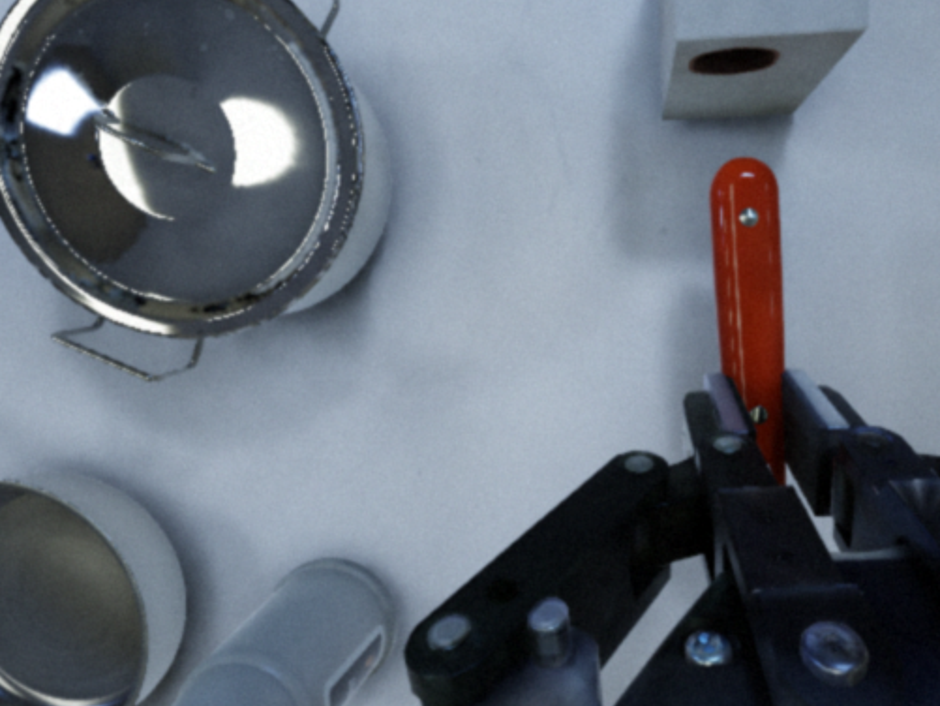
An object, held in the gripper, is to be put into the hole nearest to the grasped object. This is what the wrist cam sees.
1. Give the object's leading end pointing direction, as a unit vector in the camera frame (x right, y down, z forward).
[-0.05, -1.00, -0.01]

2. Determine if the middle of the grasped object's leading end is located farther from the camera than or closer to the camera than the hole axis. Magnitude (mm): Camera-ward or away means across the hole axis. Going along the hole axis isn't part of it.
Farther, 6 mm

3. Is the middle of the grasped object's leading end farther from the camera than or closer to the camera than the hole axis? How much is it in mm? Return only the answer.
Farther, 6 mm

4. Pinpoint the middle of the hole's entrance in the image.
[733, 61]

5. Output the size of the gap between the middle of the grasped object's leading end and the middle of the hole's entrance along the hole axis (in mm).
23 mm

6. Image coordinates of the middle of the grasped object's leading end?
[741, 157]

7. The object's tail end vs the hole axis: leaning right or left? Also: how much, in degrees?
Right, 2°

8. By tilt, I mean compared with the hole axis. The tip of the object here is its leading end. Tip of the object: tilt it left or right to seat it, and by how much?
Right by 2°

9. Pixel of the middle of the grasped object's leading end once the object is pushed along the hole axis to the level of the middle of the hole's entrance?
[739, 70]

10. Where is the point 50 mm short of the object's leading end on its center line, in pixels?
[750, 347]

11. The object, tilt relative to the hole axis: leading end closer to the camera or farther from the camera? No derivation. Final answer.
Farther

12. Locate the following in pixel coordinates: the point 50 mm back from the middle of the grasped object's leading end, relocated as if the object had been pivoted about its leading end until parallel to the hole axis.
[745, 347]
